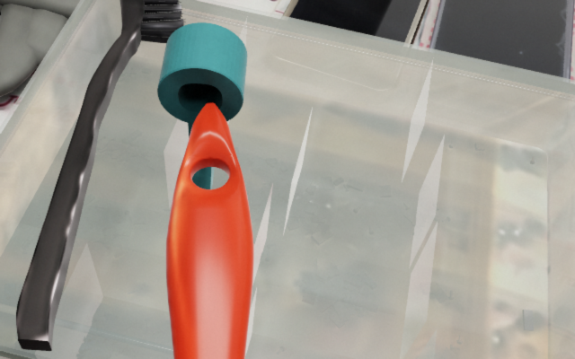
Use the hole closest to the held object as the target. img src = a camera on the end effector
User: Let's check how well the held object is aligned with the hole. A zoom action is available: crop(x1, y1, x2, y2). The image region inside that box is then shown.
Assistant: crop(130, 50, 270, 190)
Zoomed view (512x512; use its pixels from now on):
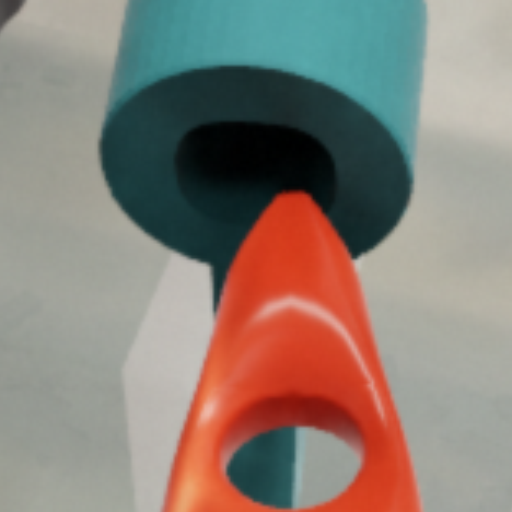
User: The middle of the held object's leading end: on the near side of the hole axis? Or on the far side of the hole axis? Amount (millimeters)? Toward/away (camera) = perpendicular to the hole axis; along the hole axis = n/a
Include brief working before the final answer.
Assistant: Leading end at [294, 204], hole at [256, 175]
Gap along the axis ≈ 0.5 mm
Pushed straight in, it lands at [295, 199]
Its miss has a component of 17.6 px to the far side
Scale that way ≈ 8.17 px/mm
Offset = 17.6 / 8.17 = 2.2 mm
Answer: 2.2 mm to the far side
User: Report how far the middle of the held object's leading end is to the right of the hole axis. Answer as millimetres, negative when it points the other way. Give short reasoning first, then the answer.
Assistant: Leading end at [294, 204], hole at [256, 175]
Gap along the axis ≈ 0.5 mm
Pushed straight in, it lands at [295, 199]
Its miss has a component of 41.8 px right
Scale that way ≈ 12.36 px/mm
Offset = 41.8 / 12.36 = 3.4 mm
Answer: 3.4
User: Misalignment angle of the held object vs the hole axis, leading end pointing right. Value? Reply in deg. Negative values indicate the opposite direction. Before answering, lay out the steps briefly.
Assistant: Leading end at [294, 204]
20 mm back along its center line: [293, 397]
If it were straight, that would be at [268, 397]
The difference has a component of 24.3 px right
At about 13.03 px/mm, that's 24.3 / 13.03 = 1.9 mm
Its back end leans asin(1.9 / 20) = 5° that way, so its leading end points left
Answer: -5
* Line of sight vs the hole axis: 48 deg
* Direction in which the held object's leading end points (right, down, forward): [-0.06, -0.81, 0.58]
